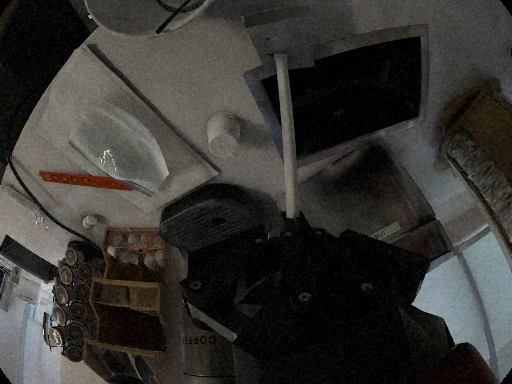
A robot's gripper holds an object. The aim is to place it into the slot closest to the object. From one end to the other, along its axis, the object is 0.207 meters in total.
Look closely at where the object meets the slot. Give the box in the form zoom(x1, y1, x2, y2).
zoom(230, 0, 330, 100)
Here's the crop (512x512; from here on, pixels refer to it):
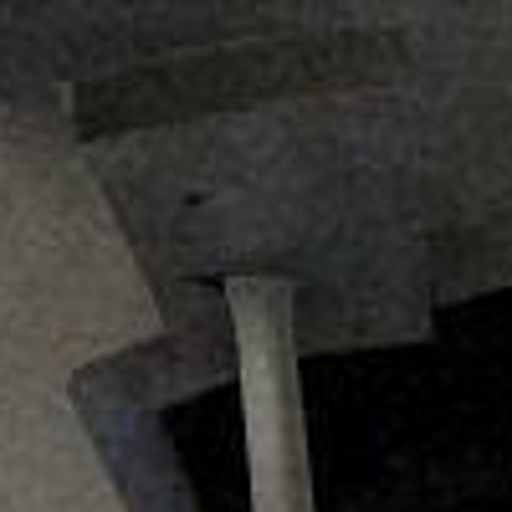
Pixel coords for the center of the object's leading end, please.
(258, 276)
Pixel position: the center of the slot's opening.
(222, 281)
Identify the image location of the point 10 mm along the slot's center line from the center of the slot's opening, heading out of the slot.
(228, 323)
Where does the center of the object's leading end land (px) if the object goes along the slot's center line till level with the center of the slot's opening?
(256, 267)
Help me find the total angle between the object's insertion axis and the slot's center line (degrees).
4.5°
